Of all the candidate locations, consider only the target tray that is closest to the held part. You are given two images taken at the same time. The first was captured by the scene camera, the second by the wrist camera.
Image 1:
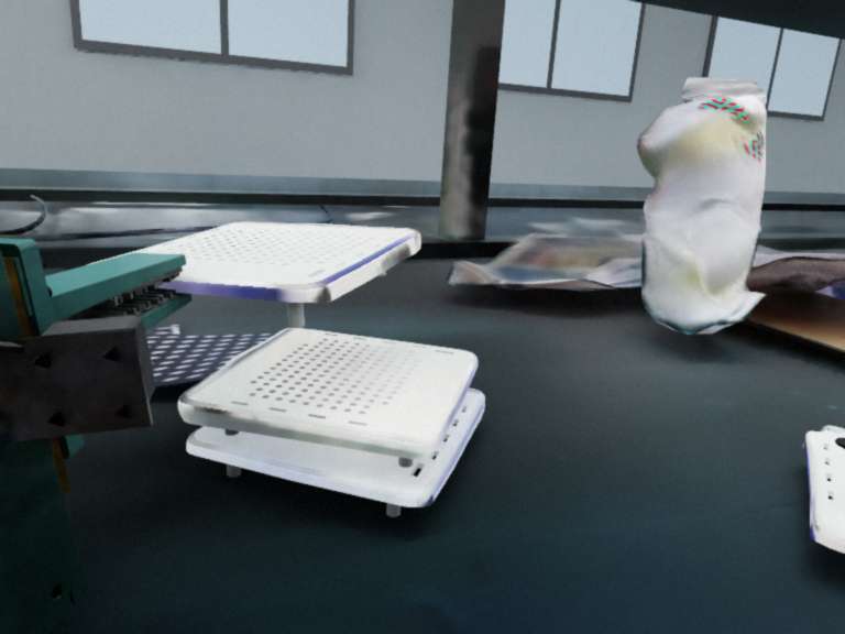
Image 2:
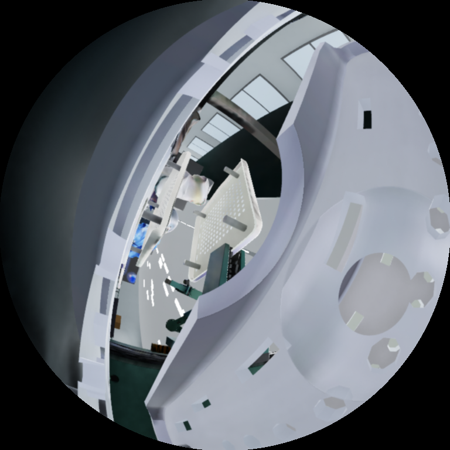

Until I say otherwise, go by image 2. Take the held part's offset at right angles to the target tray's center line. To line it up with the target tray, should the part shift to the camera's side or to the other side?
the other side

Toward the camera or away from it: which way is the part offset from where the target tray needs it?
Toward

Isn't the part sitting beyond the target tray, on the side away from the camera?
No

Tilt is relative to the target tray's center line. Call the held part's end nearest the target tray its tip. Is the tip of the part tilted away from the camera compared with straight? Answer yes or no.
yes

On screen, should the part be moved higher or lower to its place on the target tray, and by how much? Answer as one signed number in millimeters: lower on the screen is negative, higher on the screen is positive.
-17 mm

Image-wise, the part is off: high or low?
High

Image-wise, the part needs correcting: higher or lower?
Lower
